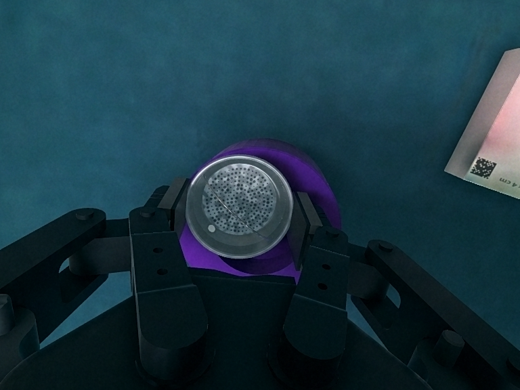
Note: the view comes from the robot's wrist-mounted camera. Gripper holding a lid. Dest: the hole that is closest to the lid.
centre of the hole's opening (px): (256, 230)
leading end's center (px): (239, 200)
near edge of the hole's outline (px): (272, 185)
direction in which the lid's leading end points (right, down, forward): [-0.07, -0.26, 0.96]
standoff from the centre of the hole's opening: 3 mm
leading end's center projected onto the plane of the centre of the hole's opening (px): (240, 198)
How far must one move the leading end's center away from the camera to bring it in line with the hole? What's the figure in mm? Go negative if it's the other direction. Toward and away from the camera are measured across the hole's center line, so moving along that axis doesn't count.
+15
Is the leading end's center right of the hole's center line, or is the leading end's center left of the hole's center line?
left
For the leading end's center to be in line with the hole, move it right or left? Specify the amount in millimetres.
right, 14 mm
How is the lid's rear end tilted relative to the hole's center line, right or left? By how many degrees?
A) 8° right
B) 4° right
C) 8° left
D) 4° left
A
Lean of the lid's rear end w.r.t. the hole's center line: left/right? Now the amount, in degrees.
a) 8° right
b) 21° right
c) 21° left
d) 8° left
a
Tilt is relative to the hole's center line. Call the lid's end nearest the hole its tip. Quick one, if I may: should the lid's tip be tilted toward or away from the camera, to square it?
Toward
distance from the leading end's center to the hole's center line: 20 mm
